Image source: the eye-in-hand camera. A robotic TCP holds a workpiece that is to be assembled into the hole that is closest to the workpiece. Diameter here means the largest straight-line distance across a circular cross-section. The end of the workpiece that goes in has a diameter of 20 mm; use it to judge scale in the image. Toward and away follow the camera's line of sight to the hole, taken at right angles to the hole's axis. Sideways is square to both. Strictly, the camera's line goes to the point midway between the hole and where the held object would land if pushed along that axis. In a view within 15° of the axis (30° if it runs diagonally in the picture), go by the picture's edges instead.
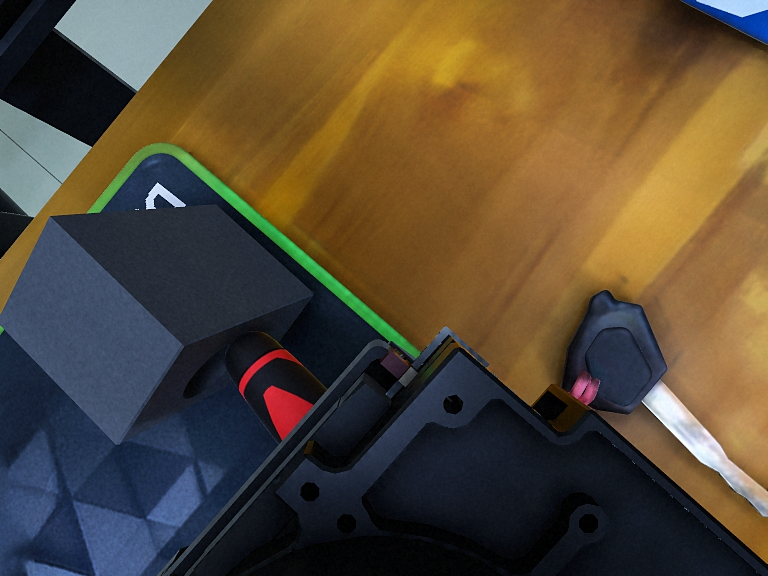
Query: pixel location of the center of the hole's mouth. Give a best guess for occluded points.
(214, 369)
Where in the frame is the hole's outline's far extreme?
(222, 375)
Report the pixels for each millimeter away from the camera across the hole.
0.9
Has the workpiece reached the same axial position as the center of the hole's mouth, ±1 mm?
Yes
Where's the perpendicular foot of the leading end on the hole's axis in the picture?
(216, 371)
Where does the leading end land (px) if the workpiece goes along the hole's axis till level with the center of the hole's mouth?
(237, 341)
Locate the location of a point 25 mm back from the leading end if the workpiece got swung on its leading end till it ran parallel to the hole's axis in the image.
(298, 399)
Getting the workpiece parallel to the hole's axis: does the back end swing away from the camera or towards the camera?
Away
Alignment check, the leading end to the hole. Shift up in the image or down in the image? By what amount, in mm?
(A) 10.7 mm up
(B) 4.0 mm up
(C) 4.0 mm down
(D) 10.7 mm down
D
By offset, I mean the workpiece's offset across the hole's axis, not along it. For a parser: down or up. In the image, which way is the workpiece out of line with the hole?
up
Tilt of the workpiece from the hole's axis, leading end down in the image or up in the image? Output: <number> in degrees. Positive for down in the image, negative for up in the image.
-5.1
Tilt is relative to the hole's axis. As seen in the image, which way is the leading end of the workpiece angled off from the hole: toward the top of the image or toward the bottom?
top
